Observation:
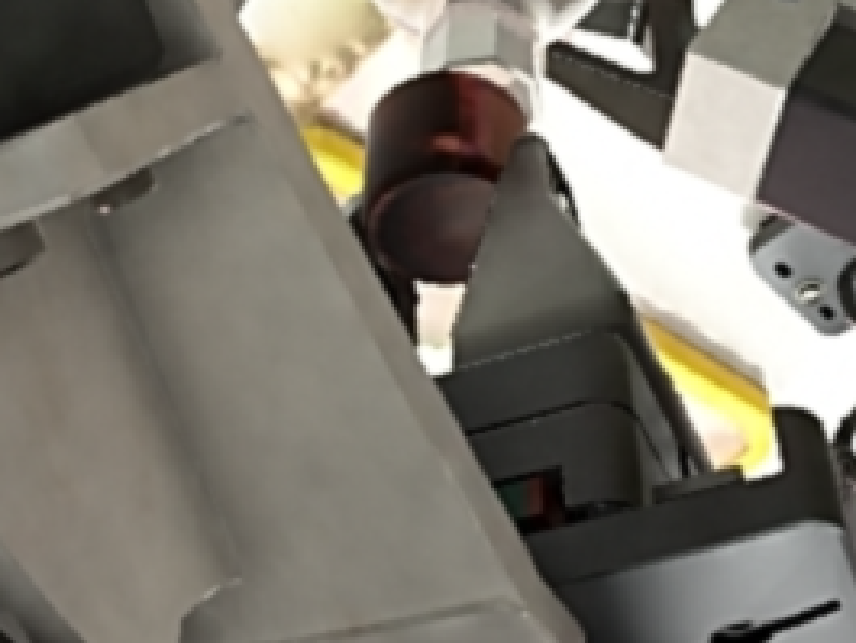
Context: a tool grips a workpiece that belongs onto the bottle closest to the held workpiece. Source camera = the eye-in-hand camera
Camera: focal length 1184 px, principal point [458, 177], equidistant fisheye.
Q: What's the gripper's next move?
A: Tilt the workpiece's back end 4 degrees toward the camera, pivoting on its leading end. Shift the workpiece 0.005 m right. Then push it straight on.

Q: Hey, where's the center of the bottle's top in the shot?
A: [479, 108]

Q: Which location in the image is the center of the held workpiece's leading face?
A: [447, 134]

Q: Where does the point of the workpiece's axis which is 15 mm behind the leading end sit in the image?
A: [447, 195]

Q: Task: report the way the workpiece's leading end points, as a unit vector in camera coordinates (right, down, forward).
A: [0.00, -0.67, 0.74]

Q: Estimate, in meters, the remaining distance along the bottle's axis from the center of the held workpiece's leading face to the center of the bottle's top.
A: 0.008 m

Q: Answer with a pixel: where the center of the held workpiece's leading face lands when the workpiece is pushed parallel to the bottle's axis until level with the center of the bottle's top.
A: [449, 106]
